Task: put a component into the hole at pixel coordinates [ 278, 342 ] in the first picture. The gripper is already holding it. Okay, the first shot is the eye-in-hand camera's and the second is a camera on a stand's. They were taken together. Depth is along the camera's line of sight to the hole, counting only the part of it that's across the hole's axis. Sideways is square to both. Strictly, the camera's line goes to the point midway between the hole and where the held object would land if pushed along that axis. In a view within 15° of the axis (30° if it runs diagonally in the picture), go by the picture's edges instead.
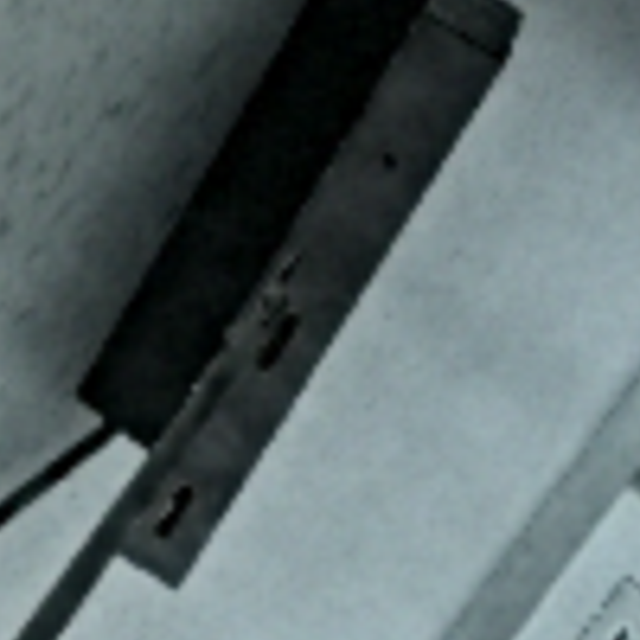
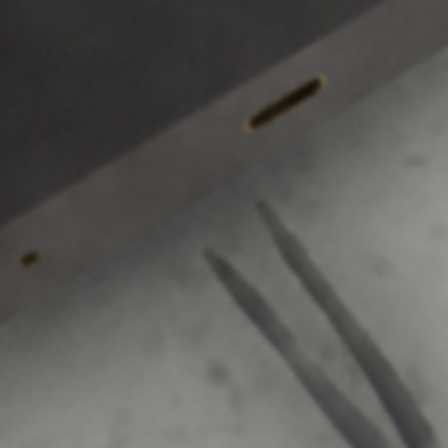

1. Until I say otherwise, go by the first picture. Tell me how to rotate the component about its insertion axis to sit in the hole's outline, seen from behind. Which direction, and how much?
Clockwise, 17 degrees
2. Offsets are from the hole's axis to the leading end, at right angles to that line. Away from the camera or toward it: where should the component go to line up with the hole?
Away from it
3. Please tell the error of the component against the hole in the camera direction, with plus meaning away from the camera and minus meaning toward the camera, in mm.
-10 mm
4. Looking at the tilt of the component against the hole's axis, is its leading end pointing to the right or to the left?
right
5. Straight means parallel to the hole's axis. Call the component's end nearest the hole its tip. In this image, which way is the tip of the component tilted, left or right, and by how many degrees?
Right, 2 degrees
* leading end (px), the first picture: (293, 275)
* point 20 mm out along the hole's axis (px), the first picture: (251, 392)
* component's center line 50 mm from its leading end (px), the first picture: (204, 400)
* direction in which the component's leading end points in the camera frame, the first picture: [0.18, -0.30, 0.94]
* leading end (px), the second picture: (233, 226)
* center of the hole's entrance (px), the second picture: (285, 103)
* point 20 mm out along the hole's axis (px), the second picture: (414, 249)
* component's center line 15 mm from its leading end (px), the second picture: (330, 352)
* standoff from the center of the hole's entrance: 6 mm
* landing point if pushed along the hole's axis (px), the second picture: (197, 179)
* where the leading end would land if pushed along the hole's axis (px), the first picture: (300, 261)
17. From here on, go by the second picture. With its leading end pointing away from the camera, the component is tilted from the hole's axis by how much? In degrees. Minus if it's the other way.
-2
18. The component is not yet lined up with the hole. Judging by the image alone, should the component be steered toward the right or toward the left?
Toward the right
